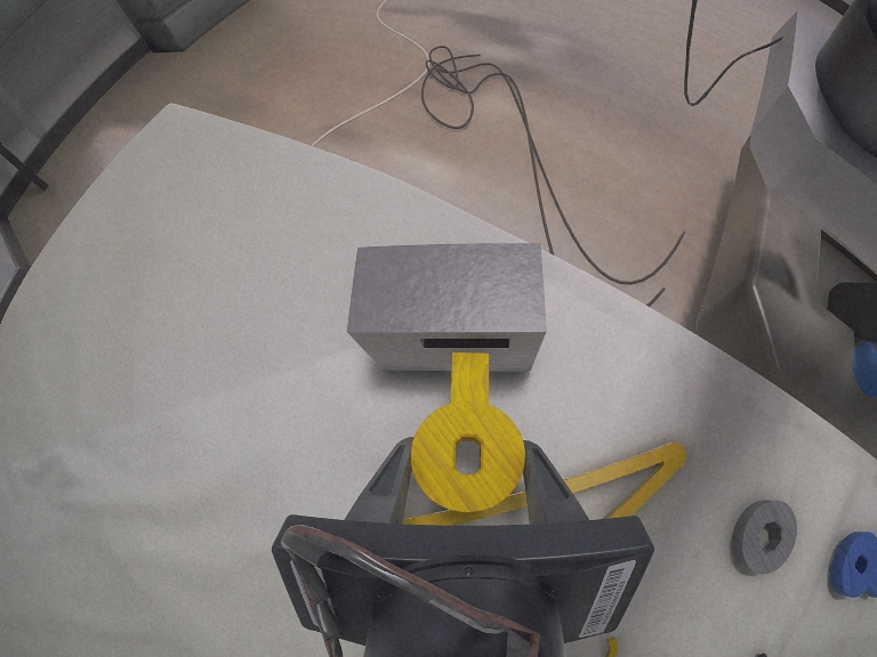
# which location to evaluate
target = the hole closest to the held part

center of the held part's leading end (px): (470, 357)
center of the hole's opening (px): (465, 343)
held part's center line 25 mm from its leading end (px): (469, 406)
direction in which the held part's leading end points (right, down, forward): [0.05, -0.91, 0.42]
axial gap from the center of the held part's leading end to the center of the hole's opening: 7.3 mm
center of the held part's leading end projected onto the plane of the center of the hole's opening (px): (470, 343)
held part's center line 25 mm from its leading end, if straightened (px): (469, 406)
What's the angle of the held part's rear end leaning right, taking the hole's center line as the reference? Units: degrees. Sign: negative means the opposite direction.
0
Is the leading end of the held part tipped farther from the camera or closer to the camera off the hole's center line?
farther
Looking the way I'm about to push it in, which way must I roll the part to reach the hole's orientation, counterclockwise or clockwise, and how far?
Counterclockwise, 3°.
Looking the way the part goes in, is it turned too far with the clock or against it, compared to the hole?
With it
